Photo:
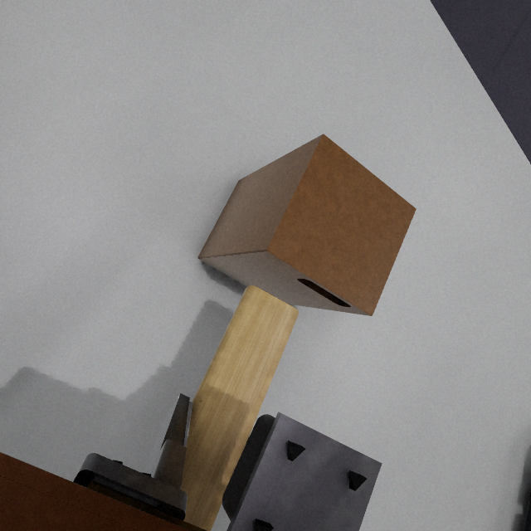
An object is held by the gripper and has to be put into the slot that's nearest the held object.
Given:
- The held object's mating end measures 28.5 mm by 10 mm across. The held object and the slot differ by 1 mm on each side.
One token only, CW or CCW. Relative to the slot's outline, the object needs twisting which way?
CW

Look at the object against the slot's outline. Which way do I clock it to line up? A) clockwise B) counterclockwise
A

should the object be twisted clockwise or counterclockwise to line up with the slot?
clockwise

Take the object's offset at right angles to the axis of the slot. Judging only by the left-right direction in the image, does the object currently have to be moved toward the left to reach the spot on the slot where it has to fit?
No

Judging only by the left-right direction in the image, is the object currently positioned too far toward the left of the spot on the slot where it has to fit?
Yes

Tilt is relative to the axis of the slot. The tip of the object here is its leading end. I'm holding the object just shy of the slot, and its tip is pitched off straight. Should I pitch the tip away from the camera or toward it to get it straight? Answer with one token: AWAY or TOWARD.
TOWARD

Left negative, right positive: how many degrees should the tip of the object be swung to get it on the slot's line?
2°
